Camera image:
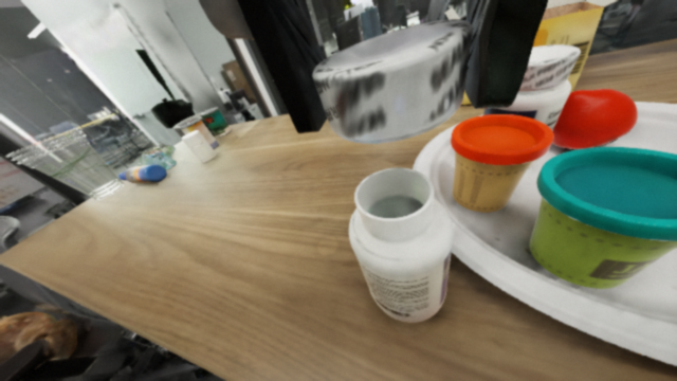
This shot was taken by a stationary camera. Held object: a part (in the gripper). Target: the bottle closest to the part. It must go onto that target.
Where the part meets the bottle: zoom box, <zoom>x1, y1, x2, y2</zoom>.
<zoom>290, 0, 590, 300</zoom>
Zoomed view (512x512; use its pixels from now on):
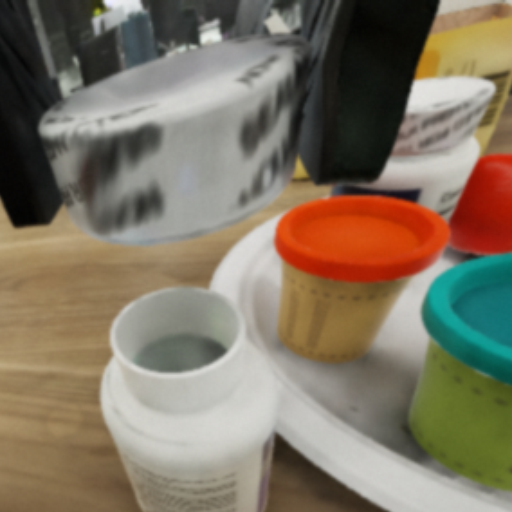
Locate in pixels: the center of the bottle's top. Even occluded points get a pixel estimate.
(173,325)
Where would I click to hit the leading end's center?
(171,191)
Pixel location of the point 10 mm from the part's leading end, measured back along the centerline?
(164,132)
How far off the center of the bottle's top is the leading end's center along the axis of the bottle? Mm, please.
30.4 mm
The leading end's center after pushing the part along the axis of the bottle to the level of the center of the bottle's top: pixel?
(186,317)
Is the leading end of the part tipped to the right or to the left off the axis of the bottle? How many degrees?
0°
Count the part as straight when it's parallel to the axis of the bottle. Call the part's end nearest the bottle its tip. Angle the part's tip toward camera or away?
toward
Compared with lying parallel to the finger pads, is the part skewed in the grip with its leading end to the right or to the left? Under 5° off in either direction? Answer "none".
none
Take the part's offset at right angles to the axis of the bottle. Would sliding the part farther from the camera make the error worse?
Yes
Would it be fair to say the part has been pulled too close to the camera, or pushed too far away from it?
pushed
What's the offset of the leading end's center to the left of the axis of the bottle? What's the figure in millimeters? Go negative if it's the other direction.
-3.1
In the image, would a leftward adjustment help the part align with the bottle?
Yes
